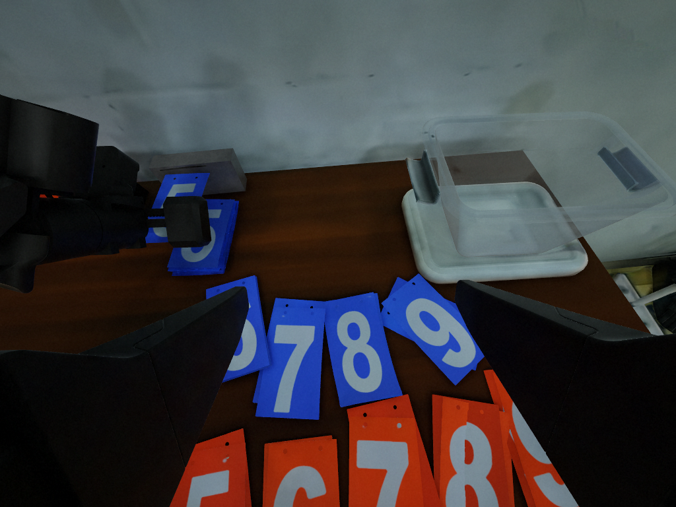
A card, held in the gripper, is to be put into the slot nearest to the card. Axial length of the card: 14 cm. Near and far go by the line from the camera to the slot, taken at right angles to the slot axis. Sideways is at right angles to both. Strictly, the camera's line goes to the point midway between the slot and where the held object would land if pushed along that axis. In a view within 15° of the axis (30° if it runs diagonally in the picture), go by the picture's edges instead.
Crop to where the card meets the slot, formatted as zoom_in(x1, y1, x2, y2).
zoom_in(130, 150, 240, 260)
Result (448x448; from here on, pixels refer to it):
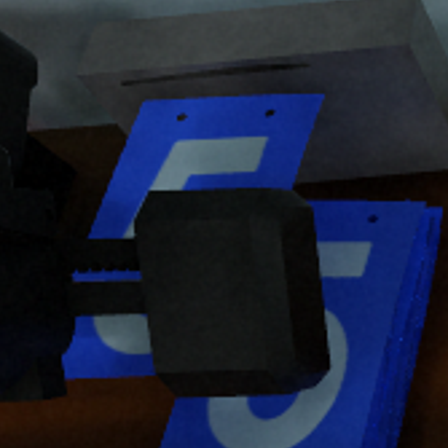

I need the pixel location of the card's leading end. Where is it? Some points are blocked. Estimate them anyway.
(232, 95)

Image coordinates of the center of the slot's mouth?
(214, 72)

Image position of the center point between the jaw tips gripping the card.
(169, 288)

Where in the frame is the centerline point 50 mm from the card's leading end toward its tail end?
(201, 185)

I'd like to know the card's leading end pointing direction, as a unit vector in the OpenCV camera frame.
[-0.03, -0.87, 0.49]

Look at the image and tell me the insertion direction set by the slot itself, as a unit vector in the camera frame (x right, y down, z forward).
[-0.08, -0.85, 0.51]

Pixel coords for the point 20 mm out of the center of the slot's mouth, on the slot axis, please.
(203, 105)

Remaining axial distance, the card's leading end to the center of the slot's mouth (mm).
11.7 mm

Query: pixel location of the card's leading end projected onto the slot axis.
(208, 91)

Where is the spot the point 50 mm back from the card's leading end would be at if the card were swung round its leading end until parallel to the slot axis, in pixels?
(206, 183)

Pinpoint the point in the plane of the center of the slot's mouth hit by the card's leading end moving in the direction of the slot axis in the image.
(238, 76)

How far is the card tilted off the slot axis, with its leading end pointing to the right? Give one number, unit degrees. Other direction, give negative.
1

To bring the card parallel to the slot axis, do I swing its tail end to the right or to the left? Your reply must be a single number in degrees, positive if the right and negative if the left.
1

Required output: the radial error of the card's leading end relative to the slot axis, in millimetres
9.3 mm
